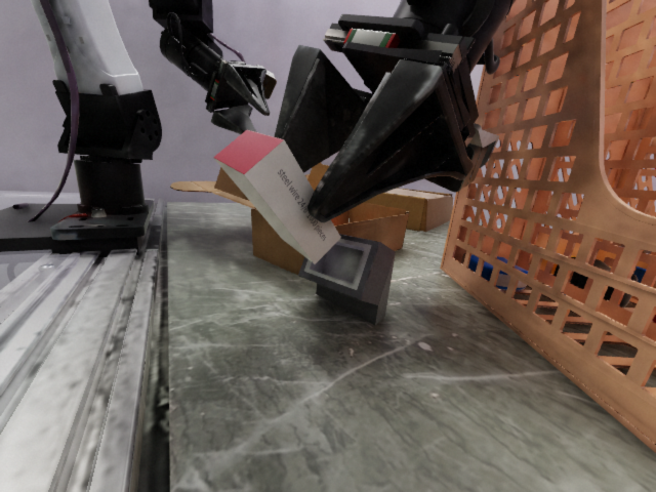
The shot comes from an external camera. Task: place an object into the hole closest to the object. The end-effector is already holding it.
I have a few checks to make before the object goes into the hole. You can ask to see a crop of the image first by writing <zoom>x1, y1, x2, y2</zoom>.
<zoom>120, 80, 420, 380</zoom>
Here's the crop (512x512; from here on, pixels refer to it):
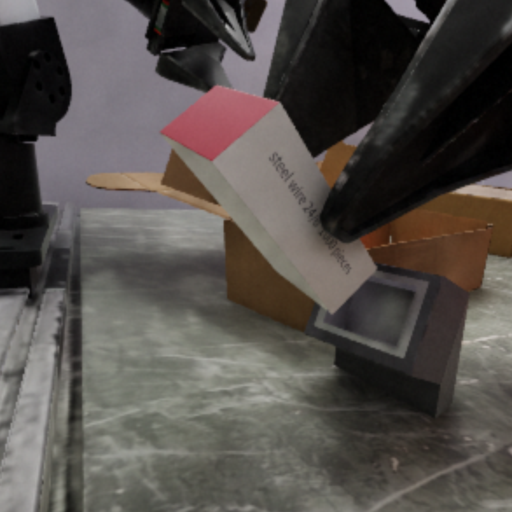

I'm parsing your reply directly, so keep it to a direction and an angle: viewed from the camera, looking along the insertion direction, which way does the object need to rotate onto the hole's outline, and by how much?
counterclockwise 14.4°

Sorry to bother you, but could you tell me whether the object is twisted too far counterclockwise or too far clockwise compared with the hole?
Clockwise

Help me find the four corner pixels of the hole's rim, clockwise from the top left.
[341, 269], [417, 286], [396, 348], [322, 322]

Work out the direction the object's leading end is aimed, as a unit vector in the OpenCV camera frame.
[0.39, 0.59, 0.71]

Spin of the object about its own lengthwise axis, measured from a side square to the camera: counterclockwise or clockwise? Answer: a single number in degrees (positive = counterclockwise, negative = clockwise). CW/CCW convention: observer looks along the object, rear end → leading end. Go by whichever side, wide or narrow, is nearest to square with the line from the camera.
13.6

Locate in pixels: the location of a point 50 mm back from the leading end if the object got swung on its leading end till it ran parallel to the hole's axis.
[213, 216]

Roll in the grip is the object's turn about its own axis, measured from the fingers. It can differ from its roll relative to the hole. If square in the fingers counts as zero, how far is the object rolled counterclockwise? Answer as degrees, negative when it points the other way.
1.4

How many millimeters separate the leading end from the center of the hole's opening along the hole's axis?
20.6 mm

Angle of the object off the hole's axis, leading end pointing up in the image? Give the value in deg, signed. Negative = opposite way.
-20.8

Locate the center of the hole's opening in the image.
[366, 305]

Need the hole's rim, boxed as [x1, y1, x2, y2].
[322, 269, 417, 348]

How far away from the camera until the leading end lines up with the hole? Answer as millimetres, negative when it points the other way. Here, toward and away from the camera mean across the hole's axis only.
-9.0

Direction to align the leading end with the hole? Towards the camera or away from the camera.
towards

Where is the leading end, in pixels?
[324, 270]

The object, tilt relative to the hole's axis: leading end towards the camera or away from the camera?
away

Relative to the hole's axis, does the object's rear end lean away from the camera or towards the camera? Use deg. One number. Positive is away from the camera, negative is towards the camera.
-2.2

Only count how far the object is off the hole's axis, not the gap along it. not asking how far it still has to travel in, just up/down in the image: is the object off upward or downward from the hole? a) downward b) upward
b

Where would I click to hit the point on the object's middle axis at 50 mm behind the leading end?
[250, 168]
